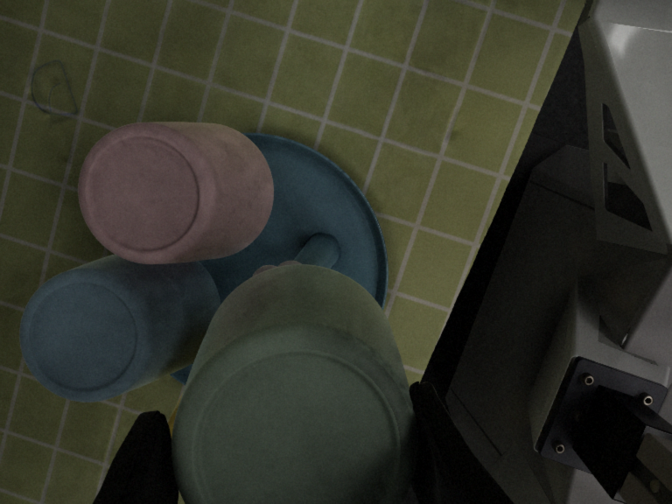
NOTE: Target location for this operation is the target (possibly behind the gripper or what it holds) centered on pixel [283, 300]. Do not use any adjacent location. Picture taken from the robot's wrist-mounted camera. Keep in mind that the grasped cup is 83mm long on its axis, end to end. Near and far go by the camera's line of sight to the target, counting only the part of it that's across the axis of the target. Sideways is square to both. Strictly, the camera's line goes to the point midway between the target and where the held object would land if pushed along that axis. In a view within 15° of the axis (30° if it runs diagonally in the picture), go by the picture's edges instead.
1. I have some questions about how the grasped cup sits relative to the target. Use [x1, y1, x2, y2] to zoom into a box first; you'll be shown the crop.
[140, 174, 470, 504]
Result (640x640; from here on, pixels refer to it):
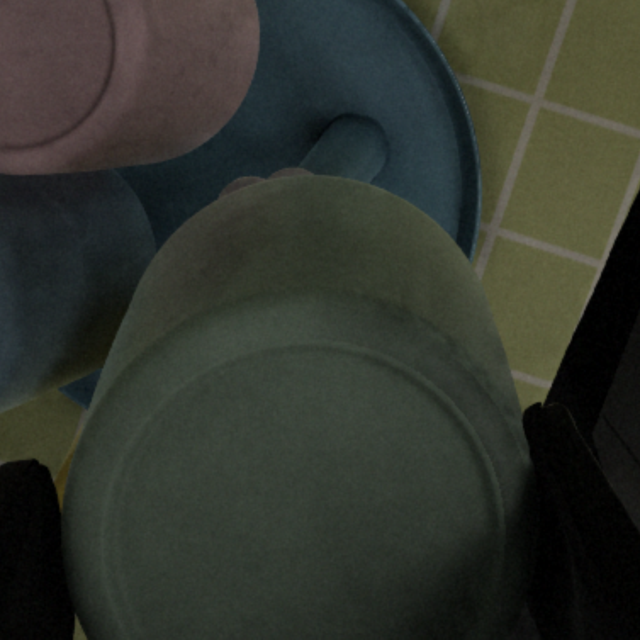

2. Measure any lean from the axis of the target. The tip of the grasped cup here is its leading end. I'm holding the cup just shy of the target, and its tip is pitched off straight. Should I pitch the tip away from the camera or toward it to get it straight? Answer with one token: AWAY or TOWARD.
TOWARD

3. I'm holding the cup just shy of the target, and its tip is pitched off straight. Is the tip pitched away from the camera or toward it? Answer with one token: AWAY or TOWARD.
AWAY

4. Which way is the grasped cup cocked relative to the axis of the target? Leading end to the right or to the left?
left

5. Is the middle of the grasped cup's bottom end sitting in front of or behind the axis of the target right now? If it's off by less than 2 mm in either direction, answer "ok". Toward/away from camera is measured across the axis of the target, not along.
behind
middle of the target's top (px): [278, 245]
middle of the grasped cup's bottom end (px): [311, 363]
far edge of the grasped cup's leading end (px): [225, 531]
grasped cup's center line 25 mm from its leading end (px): [309, 399]
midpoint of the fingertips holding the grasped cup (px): [303, 471]
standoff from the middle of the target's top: 12 mm
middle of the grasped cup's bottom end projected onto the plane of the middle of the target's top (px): [318, 344]
